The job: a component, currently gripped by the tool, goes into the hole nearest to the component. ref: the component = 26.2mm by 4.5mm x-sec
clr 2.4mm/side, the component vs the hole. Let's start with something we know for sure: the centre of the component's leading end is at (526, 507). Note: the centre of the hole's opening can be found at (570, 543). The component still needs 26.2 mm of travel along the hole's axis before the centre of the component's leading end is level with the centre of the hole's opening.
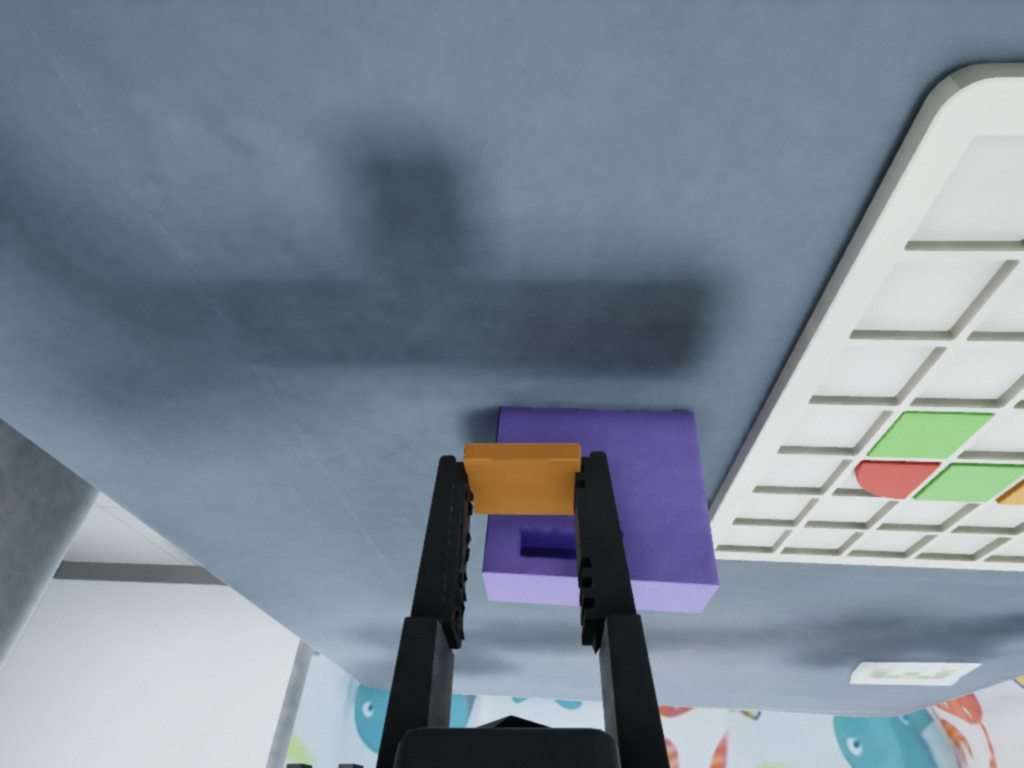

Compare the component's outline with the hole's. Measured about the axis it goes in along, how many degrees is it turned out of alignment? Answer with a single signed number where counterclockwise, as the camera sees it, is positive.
+2 degrees
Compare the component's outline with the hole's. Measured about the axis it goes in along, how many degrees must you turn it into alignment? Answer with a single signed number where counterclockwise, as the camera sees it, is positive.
-2 degrees
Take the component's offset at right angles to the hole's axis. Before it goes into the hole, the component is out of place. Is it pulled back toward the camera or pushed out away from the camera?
Pulled back
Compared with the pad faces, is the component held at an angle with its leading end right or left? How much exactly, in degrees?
0 deg
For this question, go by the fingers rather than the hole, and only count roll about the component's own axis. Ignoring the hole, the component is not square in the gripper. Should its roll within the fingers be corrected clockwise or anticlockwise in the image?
Anticlockwise
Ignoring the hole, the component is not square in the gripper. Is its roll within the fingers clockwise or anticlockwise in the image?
Clockwise
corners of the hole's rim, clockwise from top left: (518, 525), (623, 530), (624, 561), (516, 556)
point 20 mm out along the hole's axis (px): (573, 513)
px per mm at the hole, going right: 3.4
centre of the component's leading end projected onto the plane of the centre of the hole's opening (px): (528, 546)
